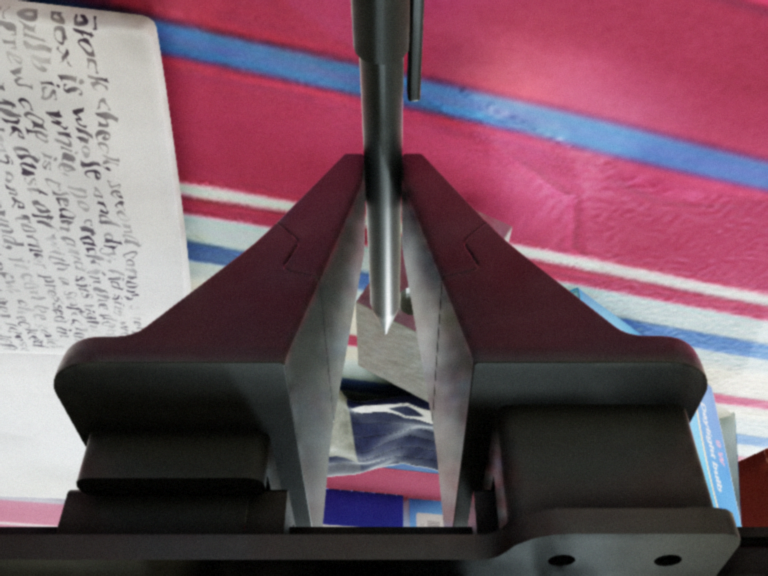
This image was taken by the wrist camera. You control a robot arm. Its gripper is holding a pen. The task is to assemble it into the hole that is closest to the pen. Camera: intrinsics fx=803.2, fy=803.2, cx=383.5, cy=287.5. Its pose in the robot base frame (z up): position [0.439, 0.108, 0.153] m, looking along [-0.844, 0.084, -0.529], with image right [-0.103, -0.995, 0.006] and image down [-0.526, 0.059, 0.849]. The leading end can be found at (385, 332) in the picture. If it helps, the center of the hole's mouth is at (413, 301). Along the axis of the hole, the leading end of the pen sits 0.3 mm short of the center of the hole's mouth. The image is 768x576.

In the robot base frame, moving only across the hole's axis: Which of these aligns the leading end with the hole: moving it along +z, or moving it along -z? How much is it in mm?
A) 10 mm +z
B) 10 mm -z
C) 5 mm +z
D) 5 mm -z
B

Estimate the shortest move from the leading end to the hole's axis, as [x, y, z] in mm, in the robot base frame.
[-0.9, -7.8, -10.2]

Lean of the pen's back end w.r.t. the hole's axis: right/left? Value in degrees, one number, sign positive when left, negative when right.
1

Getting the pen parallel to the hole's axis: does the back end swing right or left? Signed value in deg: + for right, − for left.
1

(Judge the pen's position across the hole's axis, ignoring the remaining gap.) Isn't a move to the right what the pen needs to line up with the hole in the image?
Yes

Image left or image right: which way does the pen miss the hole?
Image left

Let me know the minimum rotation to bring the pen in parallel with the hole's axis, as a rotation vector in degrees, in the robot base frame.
[0, 1, -1]

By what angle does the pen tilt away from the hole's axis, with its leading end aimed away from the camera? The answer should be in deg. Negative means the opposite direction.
1

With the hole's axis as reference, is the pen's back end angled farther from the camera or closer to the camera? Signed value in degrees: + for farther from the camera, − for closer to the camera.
-1

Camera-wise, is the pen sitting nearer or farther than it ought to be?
nearer

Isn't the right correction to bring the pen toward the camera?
No
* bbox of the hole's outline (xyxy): [397, 286, 430, 315]
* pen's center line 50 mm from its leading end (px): (384, 224)
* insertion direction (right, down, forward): [-0.01, 0.53, 0.85]
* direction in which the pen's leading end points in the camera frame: [0.01, 0.52, 0.86]
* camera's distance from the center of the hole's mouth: 22.2 cm
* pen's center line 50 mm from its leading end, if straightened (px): (387, 221)
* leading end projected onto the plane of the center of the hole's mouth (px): (385, 333)
